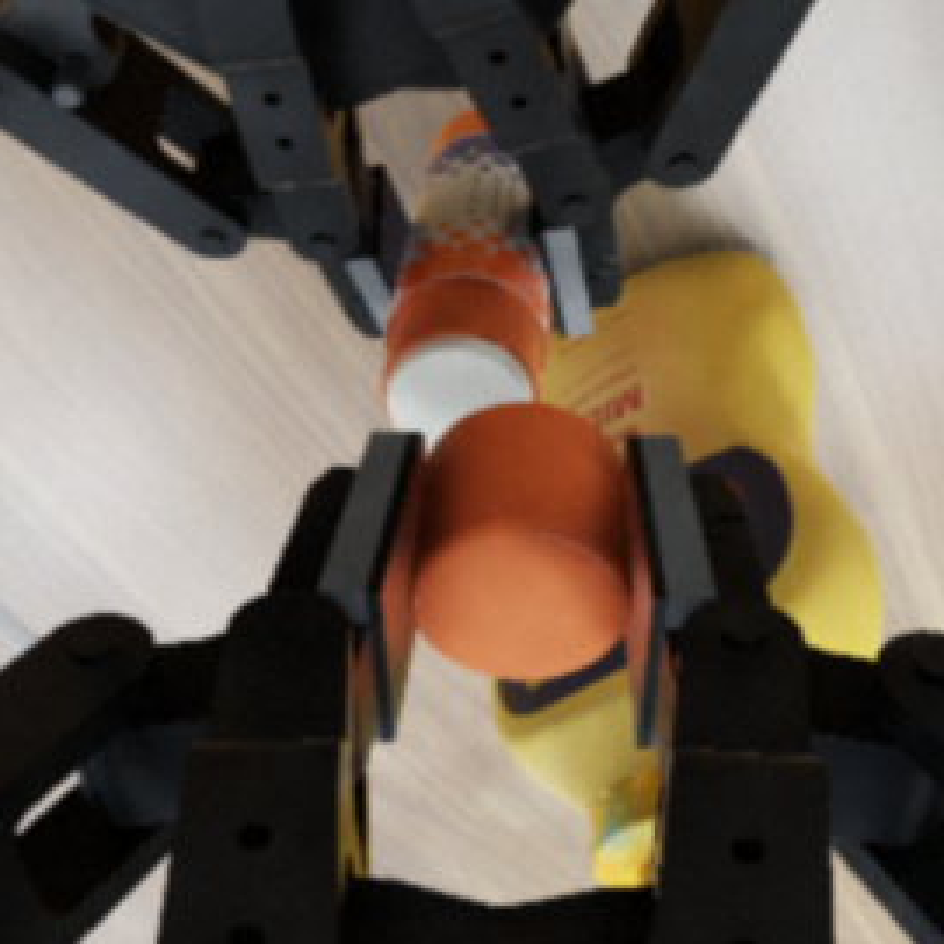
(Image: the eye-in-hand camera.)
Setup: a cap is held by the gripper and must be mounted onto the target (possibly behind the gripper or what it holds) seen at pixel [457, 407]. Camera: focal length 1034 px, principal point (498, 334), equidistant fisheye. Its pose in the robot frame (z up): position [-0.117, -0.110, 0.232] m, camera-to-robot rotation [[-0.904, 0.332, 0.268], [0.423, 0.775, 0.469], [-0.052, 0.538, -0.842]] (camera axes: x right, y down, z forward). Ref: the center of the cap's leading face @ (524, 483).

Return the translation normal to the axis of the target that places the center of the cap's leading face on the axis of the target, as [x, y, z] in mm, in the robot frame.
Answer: [10.6, -2.9, 0.0]
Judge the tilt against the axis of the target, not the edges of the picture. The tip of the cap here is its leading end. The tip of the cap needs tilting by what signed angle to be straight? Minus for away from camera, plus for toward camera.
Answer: +3°
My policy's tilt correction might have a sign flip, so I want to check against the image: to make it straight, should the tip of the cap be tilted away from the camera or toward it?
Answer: The tip should be tilted toward the camera.
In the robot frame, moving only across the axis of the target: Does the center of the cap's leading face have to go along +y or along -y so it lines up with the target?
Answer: -y
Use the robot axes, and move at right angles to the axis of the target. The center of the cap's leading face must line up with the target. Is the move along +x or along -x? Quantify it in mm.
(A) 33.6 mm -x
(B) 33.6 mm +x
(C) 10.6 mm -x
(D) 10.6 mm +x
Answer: D
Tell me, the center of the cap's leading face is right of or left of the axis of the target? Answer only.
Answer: Right
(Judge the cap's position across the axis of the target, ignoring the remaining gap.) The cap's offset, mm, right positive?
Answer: 10.7 mm
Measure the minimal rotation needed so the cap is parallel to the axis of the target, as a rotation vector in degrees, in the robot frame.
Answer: [-2, 2, 0]
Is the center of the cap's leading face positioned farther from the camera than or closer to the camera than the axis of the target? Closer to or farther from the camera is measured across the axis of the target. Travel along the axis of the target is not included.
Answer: Closer
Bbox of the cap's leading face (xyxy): [424, 401, 623, 557]
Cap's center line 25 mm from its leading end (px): (520, 613)
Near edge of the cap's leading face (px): (534, 401)
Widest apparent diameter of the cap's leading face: 199 px
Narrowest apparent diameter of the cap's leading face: 156 px
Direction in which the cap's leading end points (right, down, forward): [0.04, -0.50, 0.87]
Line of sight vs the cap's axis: 38°
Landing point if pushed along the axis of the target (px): (528, 399)
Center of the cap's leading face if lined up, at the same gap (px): (445, 491)
